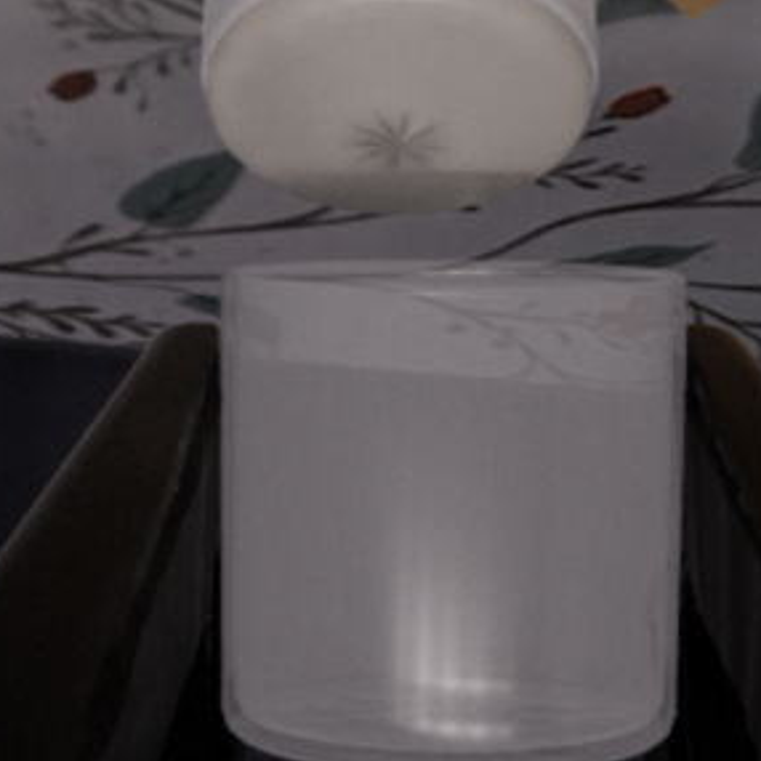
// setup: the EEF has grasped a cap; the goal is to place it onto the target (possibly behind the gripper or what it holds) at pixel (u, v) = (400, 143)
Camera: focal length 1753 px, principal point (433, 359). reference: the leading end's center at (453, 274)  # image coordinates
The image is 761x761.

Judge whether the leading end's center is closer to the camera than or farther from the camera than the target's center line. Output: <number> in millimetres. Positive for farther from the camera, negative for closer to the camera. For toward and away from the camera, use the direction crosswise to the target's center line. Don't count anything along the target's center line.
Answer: 0
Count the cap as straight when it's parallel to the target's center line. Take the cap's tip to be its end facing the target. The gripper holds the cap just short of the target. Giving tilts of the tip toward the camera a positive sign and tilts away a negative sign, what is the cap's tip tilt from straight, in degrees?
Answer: +26.3°
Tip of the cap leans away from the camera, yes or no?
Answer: No
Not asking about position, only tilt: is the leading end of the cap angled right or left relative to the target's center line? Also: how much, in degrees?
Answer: Right, 1.3°
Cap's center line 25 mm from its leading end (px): (448, 722)
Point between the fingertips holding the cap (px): (447, 424)
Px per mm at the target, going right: 17.2
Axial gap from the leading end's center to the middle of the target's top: 9 mm
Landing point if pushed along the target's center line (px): (451, 146)
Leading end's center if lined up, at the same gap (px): (400, 272)
